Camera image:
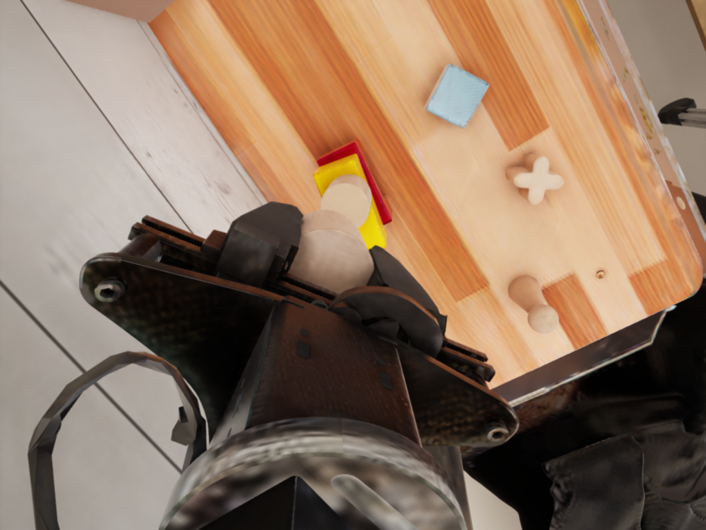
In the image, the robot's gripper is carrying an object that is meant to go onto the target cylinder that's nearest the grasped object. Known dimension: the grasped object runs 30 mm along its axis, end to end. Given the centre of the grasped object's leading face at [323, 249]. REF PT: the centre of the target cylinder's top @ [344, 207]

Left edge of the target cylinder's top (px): [319, 207]
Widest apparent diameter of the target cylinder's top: 50 px
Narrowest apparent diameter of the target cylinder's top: 48 px
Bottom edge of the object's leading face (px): [324, 286]
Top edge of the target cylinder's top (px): [344, 182]
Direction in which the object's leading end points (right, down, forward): [-0.10, -0.30, 0.95]
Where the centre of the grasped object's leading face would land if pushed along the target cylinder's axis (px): [348, 192]

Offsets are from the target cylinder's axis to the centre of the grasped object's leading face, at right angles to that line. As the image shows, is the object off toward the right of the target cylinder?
Yes

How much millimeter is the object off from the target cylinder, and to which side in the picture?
2.3 mm to the right

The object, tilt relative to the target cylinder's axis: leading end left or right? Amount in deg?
Left, 10 deg

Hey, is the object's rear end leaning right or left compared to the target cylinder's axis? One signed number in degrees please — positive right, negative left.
10

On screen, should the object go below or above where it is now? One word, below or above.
below

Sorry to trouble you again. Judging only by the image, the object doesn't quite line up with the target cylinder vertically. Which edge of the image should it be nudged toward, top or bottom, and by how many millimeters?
Bottom, 9.1 mm

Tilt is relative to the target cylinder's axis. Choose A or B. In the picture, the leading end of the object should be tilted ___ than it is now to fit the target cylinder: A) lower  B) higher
B
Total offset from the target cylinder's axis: 9.4 mm
